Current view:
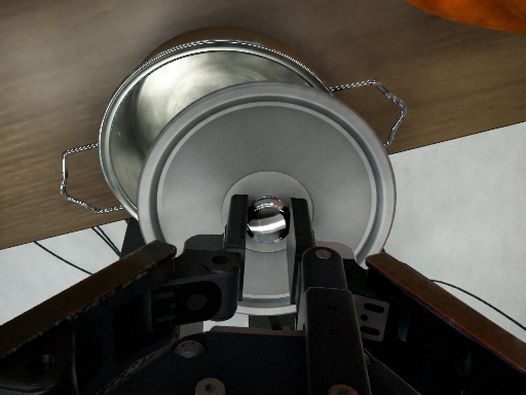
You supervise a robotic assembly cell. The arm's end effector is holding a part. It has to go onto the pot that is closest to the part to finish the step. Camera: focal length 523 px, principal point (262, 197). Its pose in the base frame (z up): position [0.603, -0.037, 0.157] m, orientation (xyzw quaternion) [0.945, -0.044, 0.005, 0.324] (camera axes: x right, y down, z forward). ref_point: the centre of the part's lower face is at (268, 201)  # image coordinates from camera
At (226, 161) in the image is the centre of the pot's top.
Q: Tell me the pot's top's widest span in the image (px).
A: 253 px
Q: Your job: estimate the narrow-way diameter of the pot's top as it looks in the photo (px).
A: 212 px
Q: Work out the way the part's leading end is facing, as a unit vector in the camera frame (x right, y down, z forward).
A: [-0.03, -0.42, 0.91]
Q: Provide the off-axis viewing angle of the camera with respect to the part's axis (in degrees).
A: 26 degrees
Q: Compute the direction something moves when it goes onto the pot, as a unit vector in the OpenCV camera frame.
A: [-0.04, -0.61, 0.79]
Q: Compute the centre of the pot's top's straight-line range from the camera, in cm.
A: 20.9 cm
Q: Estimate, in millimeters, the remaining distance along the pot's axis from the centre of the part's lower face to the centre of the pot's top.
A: 16.2 mm
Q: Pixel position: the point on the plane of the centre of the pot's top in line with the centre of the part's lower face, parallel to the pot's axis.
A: (267, 177)
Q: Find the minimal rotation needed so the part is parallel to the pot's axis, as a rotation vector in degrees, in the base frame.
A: [13, -1, 0]
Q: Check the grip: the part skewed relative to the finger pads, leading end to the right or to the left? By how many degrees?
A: left, 2 degrees
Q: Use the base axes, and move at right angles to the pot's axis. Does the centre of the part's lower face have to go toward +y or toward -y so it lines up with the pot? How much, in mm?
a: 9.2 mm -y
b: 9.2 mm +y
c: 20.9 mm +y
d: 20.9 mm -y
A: b
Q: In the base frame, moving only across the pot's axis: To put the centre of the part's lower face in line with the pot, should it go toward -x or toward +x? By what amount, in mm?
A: -x, 15.6 mm
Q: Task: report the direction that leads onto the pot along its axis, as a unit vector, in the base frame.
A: [0.00, 0.00, -1.00]
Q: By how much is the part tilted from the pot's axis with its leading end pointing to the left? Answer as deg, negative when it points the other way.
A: 0
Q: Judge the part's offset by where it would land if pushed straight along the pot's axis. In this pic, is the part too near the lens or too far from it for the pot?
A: Too far
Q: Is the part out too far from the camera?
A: Yes
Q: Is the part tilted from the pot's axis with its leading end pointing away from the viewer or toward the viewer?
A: away
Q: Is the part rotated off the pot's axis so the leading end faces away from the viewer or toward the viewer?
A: away
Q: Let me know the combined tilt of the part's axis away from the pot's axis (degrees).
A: 13 degrees
